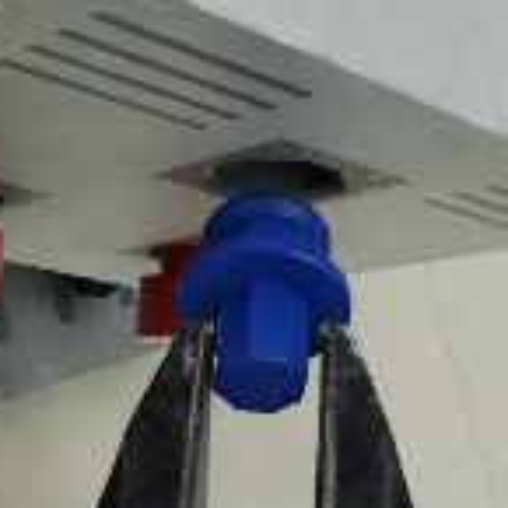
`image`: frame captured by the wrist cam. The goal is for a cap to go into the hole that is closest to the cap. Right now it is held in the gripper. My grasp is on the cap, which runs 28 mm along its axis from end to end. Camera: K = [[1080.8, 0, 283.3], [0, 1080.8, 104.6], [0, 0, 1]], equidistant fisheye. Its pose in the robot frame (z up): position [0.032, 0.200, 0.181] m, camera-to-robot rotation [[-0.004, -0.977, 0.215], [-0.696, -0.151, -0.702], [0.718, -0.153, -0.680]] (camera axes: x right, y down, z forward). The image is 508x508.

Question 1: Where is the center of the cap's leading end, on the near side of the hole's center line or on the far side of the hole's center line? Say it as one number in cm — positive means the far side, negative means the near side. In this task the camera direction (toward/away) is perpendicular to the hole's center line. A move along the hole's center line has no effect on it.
-0.20
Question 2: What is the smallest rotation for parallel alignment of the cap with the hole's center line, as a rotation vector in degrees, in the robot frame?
[-1, -24, 24]
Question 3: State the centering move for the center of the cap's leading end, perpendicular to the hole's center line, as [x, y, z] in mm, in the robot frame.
[-0.3, -2.1, -0.8]
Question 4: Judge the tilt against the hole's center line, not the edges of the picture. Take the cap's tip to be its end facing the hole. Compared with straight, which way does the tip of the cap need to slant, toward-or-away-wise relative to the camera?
Toward the camera
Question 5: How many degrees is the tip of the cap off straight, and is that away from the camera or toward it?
34°, away from the camera
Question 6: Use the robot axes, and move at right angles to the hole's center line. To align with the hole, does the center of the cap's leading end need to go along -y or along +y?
-y
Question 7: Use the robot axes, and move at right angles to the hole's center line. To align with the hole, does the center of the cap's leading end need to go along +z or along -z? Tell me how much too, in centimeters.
-z, 0.08 cm
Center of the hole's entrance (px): [275, 178]
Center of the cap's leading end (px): [266, 231]
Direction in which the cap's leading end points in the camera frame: [0.02, -0.59, 0.81]
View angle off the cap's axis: 43°
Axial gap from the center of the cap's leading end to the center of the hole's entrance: 0.83 cm
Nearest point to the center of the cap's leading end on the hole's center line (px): [273, 234]
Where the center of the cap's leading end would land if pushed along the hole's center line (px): [268, 174]
